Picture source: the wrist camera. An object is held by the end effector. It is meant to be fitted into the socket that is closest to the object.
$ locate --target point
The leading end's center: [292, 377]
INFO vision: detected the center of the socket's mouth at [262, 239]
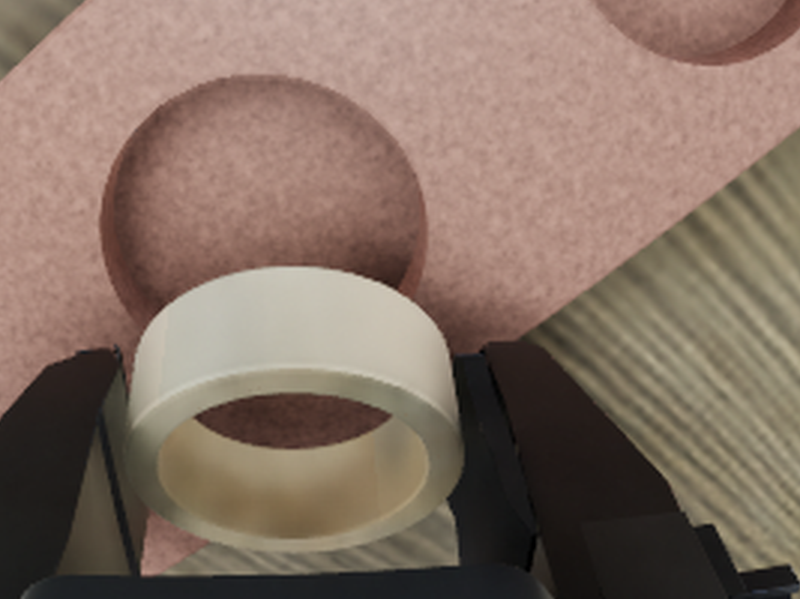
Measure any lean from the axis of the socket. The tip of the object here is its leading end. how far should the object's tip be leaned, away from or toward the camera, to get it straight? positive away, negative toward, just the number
+22.4°

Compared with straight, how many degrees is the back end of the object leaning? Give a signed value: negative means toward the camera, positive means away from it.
+22.4°

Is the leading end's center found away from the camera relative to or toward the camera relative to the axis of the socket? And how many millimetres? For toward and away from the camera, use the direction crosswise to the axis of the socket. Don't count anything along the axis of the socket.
away, 14.3 mm

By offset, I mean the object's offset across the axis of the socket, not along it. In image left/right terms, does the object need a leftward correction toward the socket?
Yes

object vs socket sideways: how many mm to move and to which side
5.3 mm, left

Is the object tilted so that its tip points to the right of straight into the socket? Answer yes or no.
no

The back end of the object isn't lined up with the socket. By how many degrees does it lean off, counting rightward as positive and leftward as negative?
+3.0°

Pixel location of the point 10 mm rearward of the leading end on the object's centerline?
[293, 441]

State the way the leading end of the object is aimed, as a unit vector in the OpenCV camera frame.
[0.00, -0.71, 0.70]

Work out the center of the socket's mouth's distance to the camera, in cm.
11.5 cm

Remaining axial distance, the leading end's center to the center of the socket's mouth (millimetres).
11.7 mm

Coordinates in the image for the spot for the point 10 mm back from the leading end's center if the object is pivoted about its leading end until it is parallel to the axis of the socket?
[291, 417]

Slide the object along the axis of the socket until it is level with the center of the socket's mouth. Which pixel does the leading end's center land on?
[293, 337]
